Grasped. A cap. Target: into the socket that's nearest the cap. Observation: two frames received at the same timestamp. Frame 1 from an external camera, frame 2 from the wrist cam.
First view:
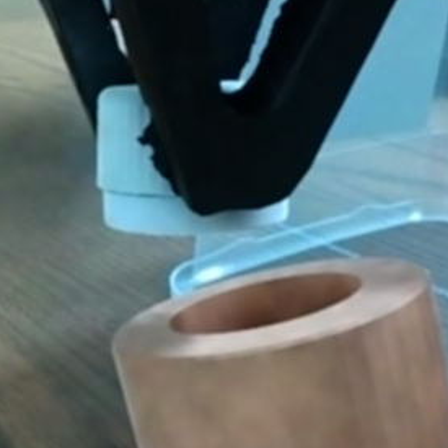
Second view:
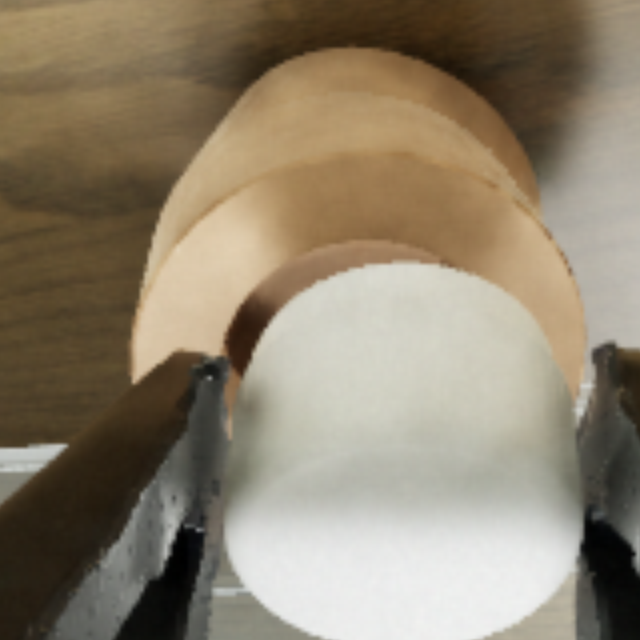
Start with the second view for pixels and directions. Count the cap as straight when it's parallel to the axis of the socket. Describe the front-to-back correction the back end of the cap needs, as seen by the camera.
Leaning toward the camera
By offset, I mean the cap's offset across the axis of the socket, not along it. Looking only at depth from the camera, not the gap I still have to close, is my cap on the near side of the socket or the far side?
It's on the near side.
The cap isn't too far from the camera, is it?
No, it isn't.
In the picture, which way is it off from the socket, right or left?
right
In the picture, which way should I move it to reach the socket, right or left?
left
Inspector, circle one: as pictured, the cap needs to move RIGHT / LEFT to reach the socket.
Left
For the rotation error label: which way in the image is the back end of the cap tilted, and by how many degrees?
Left, 9°
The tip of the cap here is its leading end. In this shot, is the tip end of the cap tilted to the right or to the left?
It's tilted to the right.
